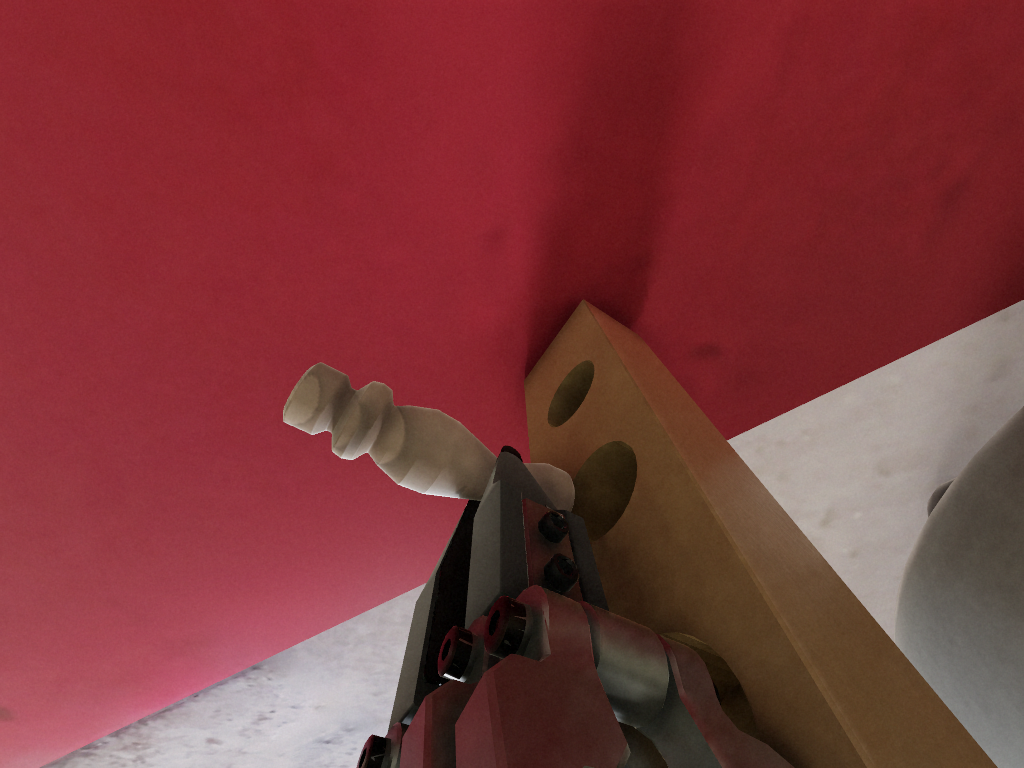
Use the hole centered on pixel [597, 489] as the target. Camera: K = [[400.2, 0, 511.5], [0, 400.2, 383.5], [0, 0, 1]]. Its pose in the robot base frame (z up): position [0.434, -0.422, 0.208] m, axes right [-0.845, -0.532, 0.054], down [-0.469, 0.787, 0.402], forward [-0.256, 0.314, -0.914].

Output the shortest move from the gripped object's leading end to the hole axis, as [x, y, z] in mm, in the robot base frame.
[0.0, -16.6, 8.0]

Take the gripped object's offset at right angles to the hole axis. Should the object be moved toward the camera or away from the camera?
toward the camera

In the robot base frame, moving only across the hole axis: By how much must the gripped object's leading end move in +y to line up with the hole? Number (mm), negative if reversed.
-16.6

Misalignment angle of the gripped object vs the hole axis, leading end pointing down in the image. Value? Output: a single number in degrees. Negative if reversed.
1

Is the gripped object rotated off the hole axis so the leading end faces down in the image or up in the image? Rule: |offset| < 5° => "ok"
ok

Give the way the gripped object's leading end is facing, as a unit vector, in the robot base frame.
[-1.00, 0.02, 0.02]

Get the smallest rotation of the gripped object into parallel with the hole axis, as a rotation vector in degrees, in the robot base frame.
[0, -1, 1]

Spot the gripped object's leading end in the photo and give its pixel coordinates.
[553, 510]

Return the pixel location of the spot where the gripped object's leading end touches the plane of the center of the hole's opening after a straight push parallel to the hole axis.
[556, 512]
